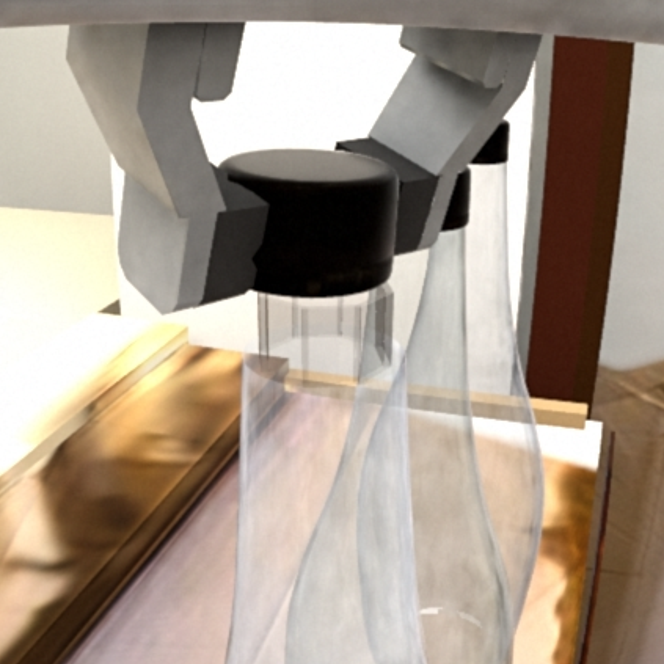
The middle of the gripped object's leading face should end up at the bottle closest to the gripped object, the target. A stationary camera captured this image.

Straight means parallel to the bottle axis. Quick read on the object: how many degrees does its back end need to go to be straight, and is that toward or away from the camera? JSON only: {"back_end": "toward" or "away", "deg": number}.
{"back_end": "away", "deg": 2}
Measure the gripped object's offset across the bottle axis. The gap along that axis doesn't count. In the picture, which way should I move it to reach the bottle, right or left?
right
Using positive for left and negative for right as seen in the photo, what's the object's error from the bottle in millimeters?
+3.5 mm
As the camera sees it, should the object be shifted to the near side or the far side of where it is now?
the far side
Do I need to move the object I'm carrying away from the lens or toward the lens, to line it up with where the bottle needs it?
I need to move it away from the lens.
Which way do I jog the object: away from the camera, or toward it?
away
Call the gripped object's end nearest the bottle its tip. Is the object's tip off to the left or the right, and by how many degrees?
The left, 2°
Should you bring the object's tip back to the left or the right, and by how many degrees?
The right, 2°
